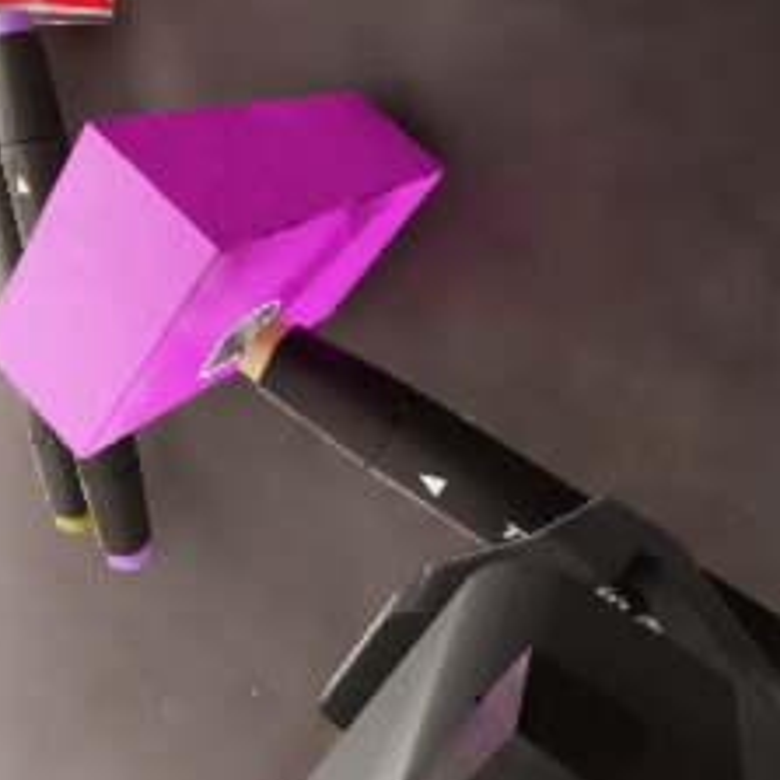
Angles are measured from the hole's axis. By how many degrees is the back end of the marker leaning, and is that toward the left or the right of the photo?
12°, toward the right.
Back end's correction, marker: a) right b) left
b
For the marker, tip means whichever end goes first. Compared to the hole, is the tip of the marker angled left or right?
Left.
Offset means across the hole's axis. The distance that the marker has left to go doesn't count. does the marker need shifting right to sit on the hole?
no
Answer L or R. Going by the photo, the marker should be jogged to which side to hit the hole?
L
